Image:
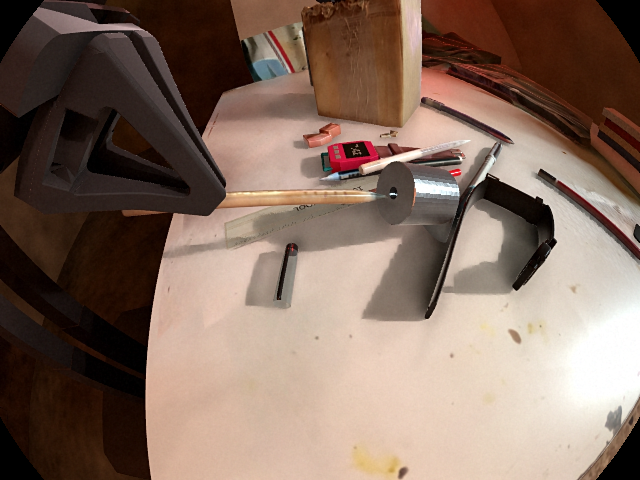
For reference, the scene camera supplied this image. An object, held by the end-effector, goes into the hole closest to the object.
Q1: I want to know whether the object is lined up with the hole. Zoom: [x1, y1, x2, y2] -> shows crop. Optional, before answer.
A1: [330, 130, 430, 230]
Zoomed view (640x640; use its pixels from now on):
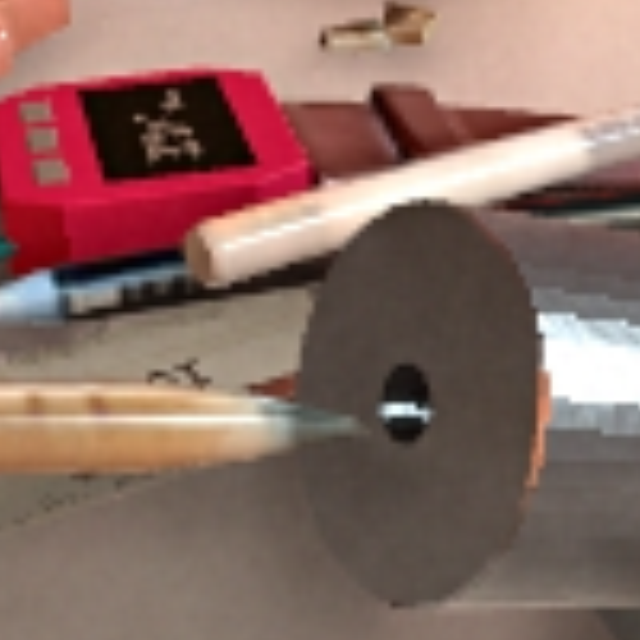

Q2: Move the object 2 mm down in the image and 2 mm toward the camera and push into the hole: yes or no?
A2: No. That move goes the wrong way. Move the object 2 mm up in the image and 2 mm toward the camera. Then slide it straight in.

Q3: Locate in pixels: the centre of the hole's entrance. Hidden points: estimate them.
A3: [405, 403]

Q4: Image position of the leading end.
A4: [366, 427]

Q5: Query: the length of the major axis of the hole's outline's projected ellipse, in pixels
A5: 83 px

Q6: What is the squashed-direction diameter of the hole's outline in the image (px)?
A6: 49 px

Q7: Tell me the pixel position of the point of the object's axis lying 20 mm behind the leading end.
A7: [165, 425]

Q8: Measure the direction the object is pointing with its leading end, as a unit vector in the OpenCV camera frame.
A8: [0.94, -0.07, 0.33]

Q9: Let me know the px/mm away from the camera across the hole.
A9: 6.9

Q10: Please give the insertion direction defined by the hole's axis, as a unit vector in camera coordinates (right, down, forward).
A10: [0.94, -0.05, 0.35]

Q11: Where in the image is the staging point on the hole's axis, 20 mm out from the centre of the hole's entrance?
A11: [208, 393]

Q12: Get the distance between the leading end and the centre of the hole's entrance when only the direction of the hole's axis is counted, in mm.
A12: 3 mm

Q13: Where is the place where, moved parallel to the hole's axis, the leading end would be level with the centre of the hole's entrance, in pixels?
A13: [392, 429]
